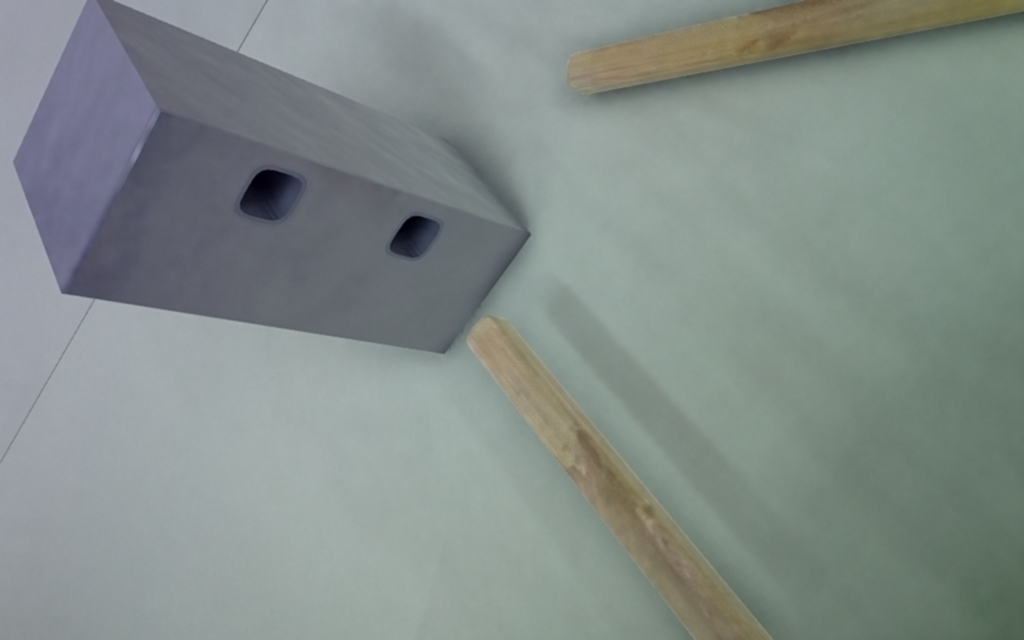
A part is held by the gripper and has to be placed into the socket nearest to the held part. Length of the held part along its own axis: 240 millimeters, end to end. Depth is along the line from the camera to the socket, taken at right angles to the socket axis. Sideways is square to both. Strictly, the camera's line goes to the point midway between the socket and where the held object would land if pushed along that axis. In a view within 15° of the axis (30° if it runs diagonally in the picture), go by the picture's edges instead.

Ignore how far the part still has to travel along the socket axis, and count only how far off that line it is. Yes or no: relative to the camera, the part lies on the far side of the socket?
Yes

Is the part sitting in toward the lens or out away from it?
out
